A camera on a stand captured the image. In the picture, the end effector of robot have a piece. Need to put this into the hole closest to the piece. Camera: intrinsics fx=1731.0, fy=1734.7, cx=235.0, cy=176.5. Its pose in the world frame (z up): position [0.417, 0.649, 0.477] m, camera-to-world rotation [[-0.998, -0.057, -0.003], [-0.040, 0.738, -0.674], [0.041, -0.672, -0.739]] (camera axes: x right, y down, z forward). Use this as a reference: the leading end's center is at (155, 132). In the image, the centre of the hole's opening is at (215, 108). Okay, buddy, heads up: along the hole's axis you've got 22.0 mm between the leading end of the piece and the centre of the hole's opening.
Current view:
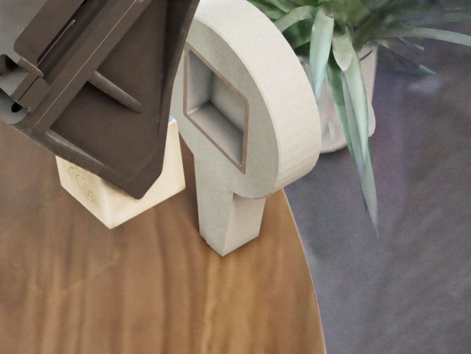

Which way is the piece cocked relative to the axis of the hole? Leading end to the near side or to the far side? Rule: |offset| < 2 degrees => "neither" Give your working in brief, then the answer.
If it were straight, the piece would be seen about 65° from end-on
It's seen about 66° from end-on
Its back end leans 66 - 65 = 1° to the far side, so its leading end points to the near side
Answer: neither
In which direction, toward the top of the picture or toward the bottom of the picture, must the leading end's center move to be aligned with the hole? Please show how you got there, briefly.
Leading end at (155, 132), hole at (215, 108)
Gap along the axis ≈ 22.0 mm
Pushed straight in, it lands at (209, 103)
Its miss has a component of 6.5 px toward the top of the picture
Scale that way ≈ 3.04 px/mm
Offset = 6.5 / 3.04 = 2.1 mm
Answer: down
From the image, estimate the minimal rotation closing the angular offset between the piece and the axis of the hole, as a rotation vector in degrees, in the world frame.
[1, -1, 0]
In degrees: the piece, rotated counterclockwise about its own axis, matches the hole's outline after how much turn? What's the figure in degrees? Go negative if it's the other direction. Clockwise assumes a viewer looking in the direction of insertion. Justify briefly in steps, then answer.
Across its leading end, its midline runs from (150, 94) to (161, 168)
Matched to the hole, that would run from (155, 99) to (156, 164)
So it's rolled about 10° counterclockwise
Answer: -10
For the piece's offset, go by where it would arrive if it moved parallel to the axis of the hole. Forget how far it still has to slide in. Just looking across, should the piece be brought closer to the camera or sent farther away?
closer
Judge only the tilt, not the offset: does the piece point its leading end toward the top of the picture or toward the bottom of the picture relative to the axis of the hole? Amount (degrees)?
0 degrees
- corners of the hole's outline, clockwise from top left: (187, 47), (245, 100), (241, 167), (186, 115)
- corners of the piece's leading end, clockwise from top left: (124, 75), (177, 114), (187, 189), (136, 148)
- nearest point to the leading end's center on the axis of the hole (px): (161, 136)
